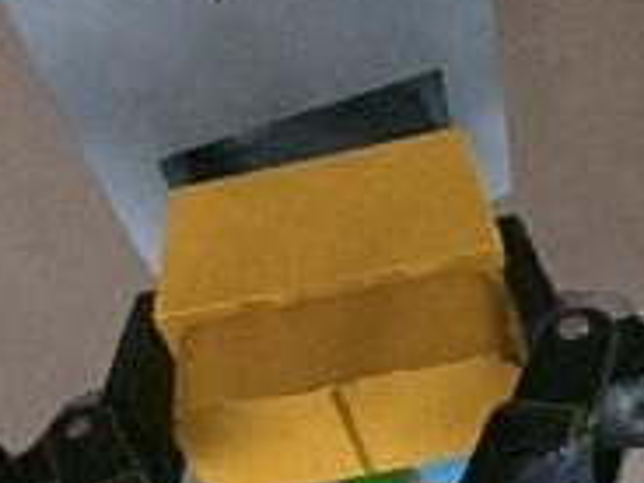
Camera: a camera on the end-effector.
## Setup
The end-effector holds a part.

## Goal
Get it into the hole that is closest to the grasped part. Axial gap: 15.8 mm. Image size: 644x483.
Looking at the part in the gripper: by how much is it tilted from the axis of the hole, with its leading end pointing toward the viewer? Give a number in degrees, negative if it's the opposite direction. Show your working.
If it were straight, the part would be seen about 48° from end-on
It's seen about 40° from end-on
Its tail end leans 48 - 40 = 8° toward the viewer, so its leading end points away from the viewer
Answer: -8
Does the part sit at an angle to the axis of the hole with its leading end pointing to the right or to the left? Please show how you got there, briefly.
Leading end at (331,215)
50 mm back along its center line: (350,402)
If it were straight, that would be at (401,411)
The difference has a component of 44.0 px to the left
At about 5.75 px/mm, that's 44.0 / 5.75 = 7.7 mm
Its tail end leans asin(7.7 / 50) = 9° that way, so its leading end points to the right
Answer: right
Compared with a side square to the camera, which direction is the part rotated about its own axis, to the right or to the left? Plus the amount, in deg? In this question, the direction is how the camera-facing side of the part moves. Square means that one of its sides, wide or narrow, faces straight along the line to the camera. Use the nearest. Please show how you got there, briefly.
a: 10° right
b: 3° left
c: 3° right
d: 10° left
Across its leading end, its midline runs from (194,244) to (473,184)
Square to the camera, that would run from (188,225) to (474,203)
So it's rolled about 10° to the left
Answer: d
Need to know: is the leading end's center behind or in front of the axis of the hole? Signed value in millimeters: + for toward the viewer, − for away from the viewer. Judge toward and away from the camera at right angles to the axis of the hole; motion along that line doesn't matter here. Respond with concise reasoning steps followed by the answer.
Leading end at (331,215), hole at (316,167)
Gap along the axis ≈ 15.8 mm
Pushed straight in, it lands at (315,166)
Its miss has a component of 1.6 px toward the viewer
Scale that way ≈ 3.16 px/mm
Offset = 1.6 / 3.16 = 0.5 mm
Answer: 0.5
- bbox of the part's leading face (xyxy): [170, 124, 483, 293]
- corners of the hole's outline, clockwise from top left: (155,160), (441,67), (459,172), (205,257)
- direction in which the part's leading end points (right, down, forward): [-0.16, -0.52, 0.84]
